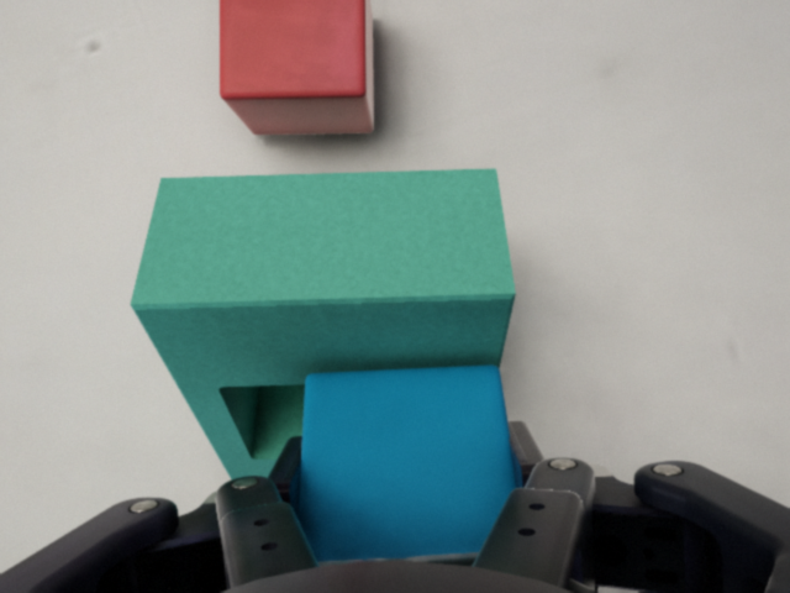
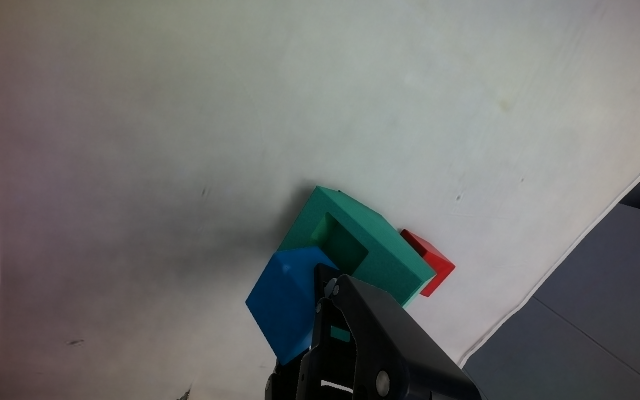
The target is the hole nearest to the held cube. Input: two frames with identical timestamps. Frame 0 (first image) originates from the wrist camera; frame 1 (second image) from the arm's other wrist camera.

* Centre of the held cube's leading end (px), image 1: [404, 414]
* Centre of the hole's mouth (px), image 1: [320, 424]
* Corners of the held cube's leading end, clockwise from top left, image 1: [304, 370], [499, 361], [485, 451], [325, 458]
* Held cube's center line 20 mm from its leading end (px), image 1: [407, 481]
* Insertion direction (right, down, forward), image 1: [-0.02, -0.81, 0.58]
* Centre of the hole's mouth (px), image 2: [330, 253]
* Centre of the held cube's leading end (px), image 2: [321, 288]
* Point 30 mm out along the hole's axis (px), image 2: [306, 255]
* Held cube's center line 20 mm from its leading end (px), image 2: [306, 294]
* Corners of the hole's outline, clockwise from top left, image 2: [327, 210], [369, 251], [333, 298], [298, 254]
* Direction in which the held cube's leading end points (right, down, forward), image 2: [0.58, 0.08, 0.81]
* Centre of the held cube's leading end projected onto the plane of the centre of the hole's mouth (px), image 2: [324, 287]
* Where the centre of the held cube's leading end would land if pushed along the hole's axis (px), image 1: [403, 401]
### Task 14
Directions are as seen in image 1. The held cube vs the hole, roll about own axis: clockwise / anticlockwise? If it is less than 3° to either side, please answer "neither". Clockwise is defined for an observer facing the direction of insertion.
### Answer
neither
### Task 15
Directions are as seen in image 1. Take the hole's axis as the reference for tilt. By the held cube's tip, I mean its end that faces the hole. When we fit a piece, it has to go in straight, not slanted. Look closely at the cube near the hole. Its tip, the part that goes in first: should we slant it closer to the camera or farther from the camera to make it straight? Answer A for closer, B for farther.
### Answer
A
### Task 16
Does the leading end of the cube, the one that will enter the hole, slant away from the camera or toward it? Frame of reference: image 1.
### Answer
away
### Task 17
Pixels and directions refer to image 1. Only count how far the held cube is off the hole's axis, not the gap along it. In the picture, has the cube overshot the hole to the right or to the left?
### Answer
It has overshot to the right.
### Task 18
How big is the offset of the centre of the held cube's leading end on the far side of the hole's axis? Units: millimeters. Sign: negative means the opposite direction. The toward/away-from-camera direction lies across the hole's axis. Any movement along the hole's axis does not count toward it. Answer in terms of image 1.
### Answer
-15.3
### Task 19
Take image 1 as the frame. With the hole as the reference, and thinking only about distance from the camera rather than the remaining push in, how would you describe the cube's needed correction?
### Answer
Further from the camera
